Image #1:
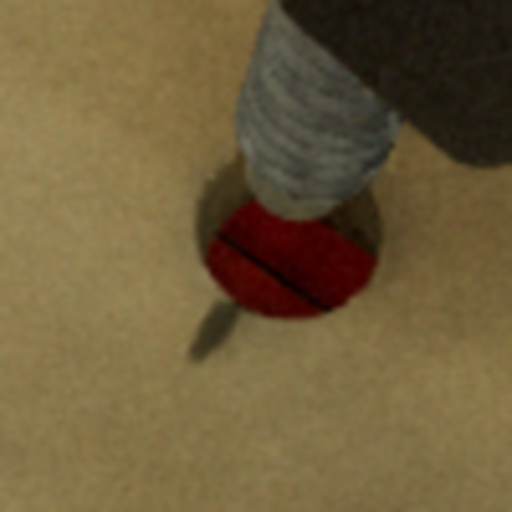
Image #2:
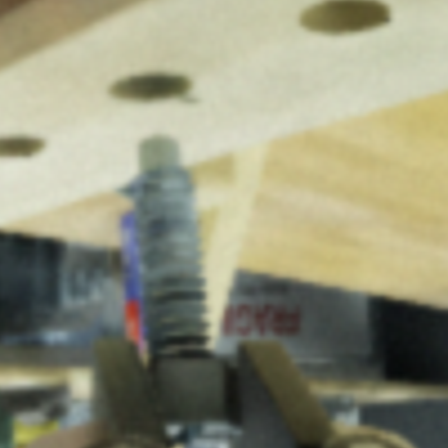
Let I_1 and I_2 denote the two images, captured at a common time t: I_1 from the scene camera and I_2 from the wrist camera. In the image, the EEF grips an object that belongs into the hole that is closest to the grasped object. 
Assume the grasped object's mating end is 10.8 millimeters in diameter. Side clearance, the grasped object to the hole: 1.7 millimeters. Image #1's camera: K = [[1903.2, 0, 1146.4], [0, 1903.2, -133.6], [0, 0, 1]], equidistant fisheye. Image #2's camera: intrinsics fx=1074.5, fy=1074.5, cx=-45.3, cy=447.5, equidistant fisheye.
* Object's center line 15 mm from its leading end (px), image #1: [331, 82]
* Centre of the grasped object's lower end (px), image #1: [294, 176]
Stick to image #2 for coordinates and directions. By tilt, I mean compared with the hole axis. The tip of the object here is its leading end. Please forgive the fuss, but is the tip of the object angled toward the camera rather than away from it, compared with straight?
No
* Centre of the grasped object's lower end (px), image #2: [158, 143]
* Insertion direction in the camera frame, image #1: [-0.38, 0.53, 0.76]
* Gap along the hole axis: 10.3 mm
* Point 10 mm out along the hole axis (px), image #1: [288, 176]
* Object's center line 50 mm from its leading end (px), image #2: [185, 428]
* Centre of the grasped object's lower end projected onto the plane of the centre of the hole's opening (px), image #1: [295, 230]
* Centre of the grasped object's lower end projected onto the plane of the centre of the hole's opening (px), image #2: [152, 87]
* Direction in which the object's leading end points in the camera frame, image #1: [-0.52, 0.53, 0.67]
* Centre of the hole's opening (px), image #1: [289, 228]
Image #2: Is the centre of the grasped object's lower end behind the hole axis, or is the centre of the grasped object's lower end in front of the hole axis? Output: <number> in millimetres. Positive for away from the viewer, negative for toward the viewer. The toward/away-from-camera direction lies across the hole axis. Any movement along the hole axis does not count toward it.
-0.4
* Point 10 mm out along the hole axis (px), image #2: [156, 142]
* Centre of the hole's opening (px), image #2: [151, 88]
